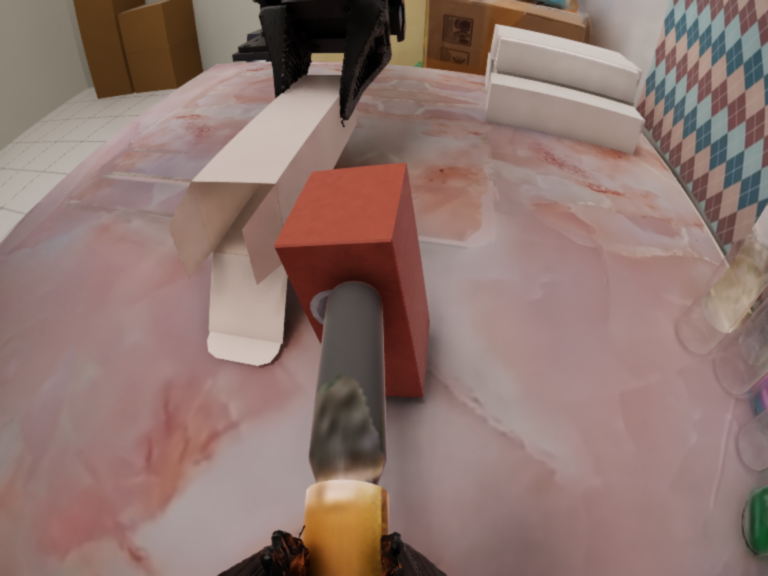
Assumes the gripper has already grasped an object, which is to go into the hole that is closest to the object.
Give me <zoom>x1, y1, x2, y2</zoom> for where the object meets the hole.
<zoom>140, 160, 490, 510</zoom>
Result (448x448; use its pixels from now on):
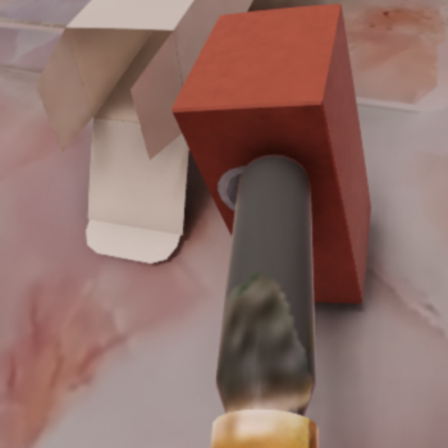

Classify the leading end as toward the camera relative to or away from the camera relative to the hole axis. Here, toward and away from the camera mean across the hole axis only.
Toward

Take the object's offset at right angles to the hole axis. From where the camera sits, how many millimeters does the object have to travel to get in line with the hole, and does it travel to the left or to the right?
2.5 mm, to the left

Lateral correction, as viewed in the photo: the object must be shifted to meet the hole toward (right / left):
Left

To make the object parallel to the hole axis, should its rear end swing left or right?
Left

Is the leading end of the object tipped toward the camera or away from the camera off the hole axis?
Away

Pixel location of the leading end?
(274, 181)

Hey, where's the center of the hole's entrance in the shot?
(260, 195)

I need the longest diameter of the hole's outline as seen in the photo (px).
71 px

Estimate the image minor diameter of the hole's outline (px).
43 px

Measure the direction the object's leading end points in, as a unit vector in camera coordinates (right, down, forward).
[-0.02, -0.63, 0.78]

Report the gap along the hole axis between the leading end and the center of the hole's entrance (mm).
2.5 mm

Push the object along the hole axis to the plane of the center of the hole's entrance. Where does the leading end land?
(276, 173)

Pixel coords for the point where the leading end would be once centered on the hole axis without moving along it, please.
(258, 203)

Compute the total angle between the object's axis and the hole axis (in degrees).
12.4 deg
